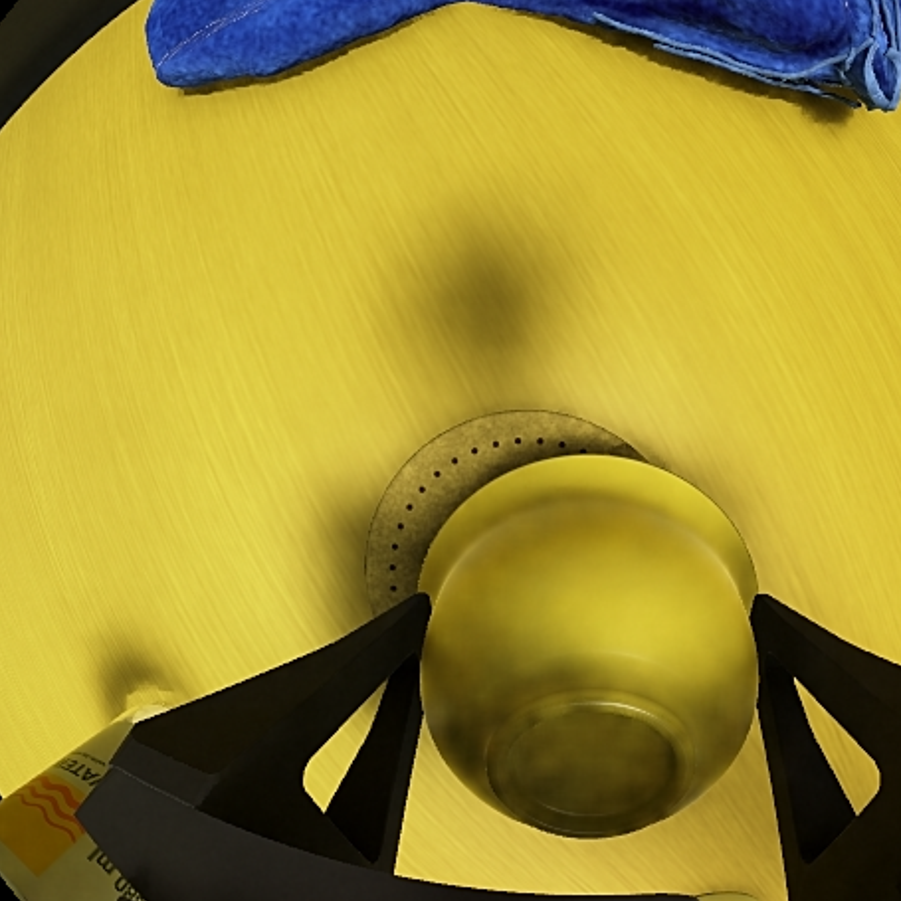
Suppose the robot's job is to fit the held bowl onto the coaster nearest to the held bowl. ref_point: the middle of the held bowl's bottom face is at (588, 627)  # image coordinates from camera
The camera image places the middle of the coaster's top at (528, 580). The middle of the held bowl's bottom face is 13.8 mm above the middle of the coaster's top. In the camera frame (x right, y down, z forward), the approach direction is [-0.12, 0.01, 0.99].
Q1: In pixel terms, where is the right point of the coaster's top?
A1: (689, 536)
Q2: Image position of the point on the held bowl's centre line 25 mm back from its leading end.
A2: (588, 677)
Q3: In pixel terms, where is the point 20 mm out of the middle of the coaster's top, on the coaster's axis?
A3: (530, 600)
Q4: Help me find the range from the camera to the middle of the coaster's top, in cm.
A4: 14.0 cm
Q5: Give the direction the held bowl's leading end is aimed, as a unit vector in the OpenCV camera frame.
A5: [0.02, -0.10, 0.99]
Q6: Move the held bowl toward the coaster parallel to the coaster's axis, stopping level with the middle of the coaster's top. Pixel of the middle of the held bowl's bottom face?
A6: (581, 611)
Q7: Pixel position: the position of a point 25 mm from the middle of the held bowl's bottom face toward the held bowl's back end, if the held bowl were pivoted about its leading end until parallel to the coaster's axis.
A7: (604, 665)
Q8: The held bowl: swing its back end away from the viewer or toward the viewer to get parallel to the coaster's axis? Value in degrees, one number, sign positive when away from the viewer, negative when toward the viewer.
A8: -5
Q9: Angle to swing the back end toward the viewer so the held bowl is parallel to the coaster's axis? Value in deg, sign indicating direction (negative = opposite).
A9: 5
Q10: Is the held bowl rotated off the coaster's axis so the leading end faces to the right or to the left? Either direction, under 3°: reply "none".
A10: Right
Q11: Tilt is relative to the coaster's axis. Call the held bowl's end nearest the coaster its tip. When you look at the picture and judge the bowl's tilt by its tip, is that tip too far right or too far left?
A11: The tip is too far right.
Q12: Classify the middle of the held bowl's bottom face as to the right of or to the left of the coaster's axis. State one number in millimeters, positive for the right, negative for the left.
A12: 12.2
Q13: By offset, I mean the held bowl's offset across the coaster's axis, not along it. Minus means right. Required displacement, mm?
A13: 12.2 mm
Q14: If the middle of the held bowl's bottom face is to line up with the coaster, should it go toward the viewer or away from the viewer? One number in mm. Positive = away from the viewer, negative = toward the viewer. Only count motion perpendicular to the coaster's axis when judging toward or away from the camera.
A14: -12.8
